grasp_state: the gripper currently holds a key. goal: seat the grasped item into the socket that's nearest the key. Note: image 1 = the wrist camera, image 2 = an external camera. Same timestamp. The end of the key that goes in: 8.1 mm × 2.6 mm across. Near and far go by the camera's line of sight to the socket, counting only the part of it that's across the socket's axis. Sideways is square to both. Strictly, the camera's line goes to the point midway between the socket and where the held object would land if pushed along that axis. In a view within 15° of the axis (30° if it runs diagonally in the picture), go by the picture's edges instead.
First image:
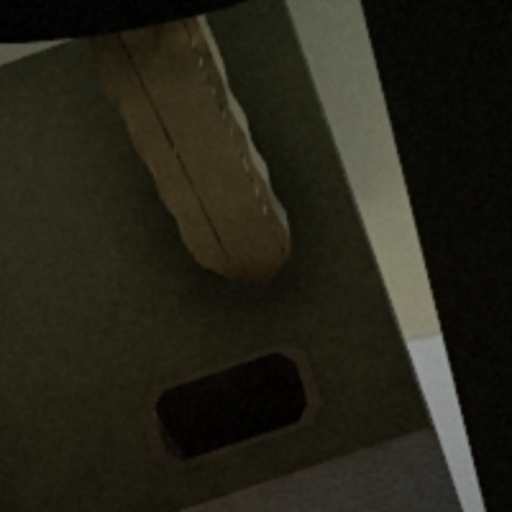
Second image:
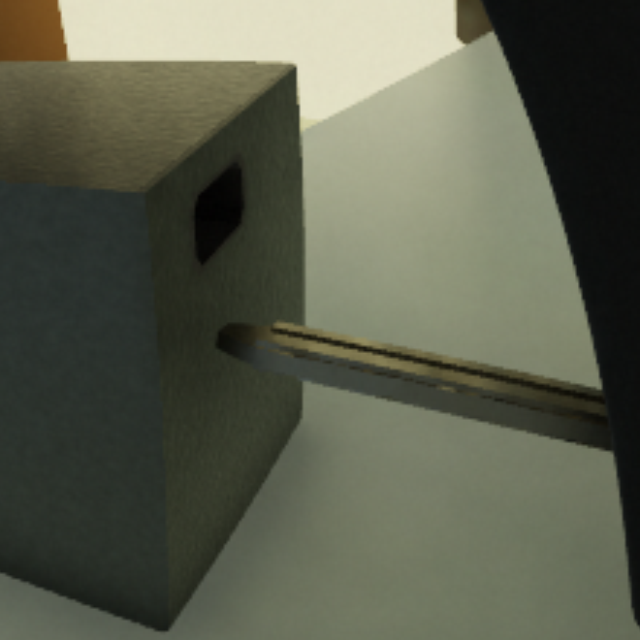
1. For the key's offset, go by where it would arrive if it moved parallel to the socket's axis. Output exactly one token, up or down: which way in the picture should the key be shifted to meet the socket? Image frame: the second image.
up
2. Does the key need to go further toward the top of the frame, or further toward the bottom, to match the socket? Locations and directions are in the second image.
Further toward the top
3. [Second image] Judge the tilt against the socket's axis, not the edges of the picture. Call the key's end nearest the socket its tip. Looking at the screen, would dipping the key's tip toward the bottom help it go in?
Yes
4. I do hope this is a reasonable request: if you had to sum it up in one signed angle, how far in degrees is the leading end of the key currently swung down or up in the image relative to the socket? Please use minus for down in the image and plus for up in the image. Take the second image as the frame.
+2°
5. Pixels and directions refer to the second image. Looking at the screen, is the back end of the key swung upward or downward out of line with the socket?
downward
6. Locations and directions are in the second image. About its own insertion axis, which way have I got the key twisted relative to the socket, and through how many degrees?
Clockwise, through 14 degrees.
